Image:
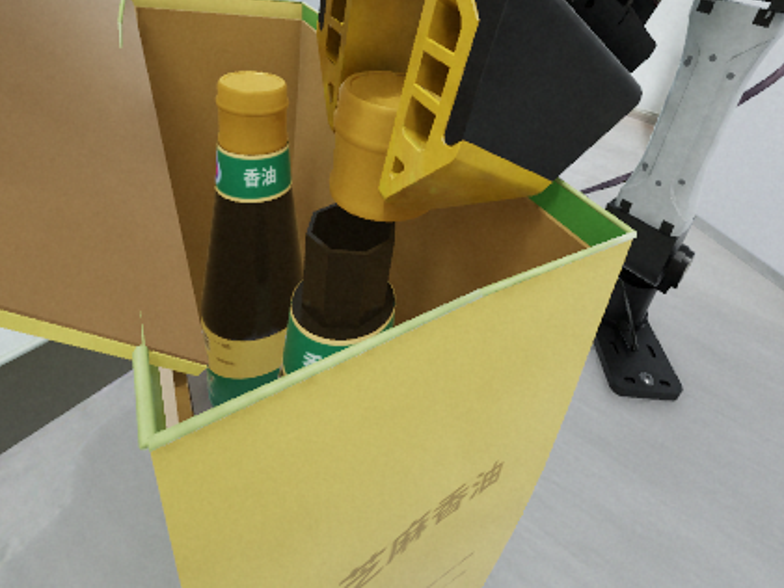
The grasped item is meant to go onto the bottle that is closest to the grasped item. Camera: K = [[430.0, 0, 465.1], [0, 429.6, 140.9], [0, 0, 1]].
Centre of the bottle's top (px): [353, 225]
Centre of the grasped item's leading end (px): [384, 188]
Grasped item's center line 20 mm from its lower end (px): [392, 132]
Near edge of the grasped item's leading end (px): [382, 221]
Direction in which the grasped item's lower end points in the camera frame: [-0.19, 0.88, 0.43]
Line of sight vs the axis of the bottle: 53°
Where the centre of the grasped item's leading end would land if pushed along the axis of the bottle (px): [380, 219]
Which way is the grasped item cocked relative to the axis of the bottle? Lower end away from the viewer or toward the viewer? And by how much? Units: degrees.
Away, 1°
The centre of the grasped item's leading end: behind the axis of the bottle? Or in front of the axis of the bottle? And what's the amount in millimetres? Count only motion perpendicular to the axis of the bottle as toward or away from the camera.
Behind, 4 mm
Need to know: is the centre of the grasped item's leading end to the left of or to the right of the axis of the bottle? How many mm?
Right, 8 mm
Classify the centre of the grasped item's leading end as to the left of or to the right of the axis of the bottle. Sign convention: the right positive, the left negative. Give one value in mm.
8
